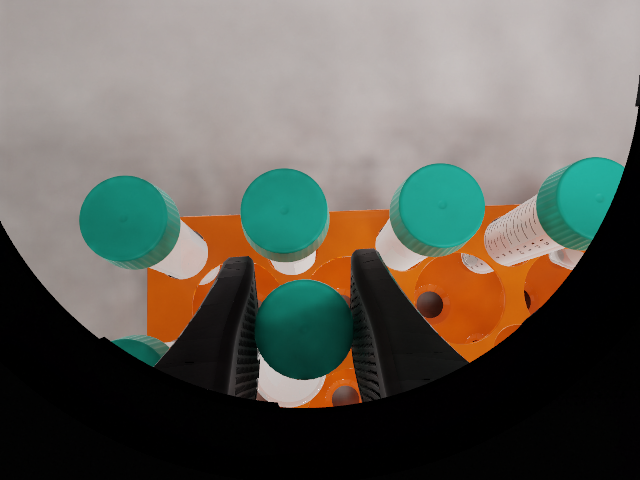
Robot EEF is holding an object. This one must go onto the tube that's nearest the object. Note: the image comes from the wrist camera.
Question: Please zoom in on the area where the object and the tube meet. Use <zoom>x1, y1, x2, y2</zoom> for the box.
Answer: <zoom>190, 250, 420, 480</zoom>
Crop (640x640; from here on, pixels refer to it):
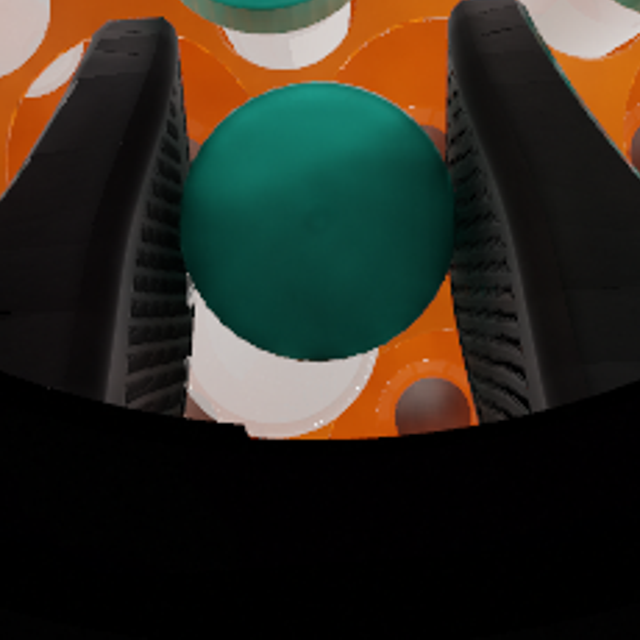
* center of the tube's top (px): [275, 329]
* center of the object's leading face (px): [319, 219]
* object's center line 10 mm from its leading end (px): [317, 220]
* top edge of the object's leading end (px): [320, 81]
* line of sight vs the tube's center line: 4°
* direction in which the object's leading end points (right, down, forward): [-0.01, 0.14, 0.99]
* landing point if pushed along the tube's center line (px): [320, 219]
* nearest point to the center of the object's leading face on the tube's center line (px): [273, 331]
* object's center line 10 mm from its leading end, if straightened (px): [318, 218]
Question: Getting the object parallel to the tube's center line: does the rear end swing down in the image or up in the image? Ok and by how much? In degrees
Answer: 1° up
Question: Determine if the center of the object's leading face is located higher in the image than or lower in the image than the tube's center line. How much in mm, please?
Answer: 9 mm higher
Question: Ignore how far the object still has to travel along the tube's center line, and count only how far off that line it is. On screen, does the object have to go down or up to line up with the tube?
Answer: Down
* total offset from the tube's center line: 9 mm
